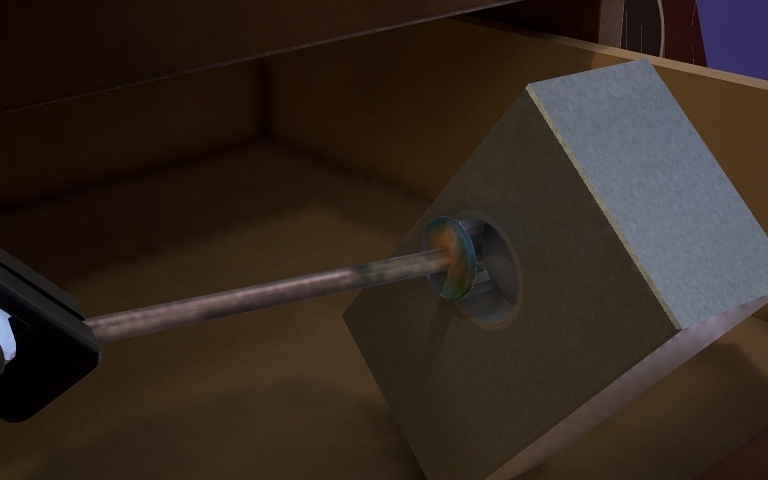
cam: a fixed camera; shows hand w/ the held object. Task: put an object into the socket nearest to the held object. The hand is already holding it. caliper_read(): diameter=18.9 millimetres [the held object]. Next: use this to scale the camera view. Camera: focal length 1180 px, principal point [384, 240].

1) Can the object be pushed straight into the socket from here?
No. Swing the object's rear end 4.9° down in the image, pivoting on its leading end. Move the object 4.6 mm down in the image and 3.9 mm towards the camera. Then push it straight in.
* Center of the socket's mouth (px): [480, 270]
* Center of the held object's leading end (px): [451, 257]
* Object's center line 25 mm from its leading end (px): [356, 277]
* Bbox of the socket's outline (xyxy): [445, 217, 517, 323]
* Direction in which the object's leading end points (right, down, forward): [0.84, -0.16, 0.53]
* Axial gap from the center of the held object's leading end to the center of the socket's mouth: 3.5 mm
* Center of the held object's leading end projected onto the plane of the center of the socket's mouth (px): [463, 254]
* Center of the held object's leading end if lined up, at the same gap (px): [468, 274]
